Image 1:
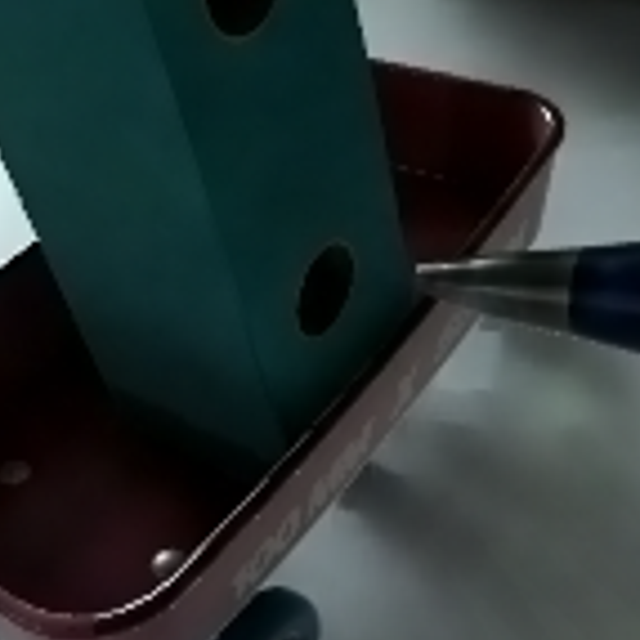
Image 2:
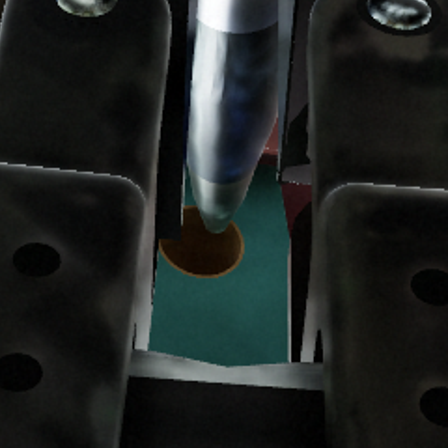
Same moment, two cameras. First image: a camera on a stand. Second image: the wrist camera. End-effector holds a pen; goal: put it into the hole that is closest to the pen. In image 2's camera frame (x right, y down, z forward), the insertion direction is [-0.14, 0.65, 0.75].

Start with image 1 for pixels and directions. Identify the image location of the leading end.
(419, 277)

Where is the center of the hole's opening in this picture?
(326, 290)

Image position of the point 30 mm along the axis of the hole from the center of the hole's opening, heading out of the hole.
(614, 389)

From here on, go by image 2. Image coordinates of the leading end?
(215, 223)

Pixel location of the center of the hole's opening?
(200, 241)

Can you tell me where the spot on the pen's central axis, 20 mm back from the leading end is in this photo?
(224, 127)

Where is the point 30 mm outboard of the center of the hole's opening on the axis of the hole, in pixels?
(253, 74)

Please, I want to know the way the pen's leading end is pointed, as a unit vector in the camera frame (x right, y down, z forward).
[0.01, 0.56, 0.83]

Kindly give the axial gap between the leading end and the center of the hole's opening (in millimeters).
10.7

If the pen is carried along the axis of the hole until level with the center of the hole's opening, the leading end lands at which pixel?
(197, 279)

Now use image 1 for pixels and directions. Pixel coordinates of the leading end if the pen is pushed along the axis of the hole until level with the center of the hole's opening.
(321, 245)

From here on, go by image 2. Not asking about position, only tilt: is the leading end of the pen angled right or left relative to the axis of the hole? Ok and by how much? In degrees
6° right

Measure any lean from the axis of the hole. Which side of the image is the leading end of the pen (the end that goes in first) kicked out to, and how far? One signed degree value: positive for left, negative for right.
-6°

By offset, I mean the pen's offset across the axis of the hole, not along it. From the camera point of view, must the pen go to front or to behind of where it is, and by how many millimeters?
To behind, 5.2 mm

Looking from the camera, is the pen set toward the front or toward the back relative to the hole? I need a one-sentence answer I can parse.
It is set toward the front.

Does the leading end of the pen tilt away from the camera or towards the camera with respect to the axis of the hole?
Away

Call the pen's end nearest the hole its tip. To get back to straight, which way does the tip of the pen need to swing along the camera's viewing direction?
Toward the camera

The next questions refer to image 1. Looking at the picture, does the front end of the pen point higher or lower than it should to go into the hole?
lower

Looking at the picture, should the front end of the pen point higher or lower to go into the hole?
higher

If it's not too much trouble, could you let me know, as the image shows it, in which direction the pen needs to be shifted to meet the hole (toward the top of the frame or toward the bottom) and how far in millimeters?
Toward the bottom of the frame, 3.9 mm

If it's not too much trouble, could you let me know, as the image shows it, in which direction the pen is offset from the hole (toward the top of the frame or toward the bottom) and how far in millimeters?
Toward the top of the frame, 3.9 mm
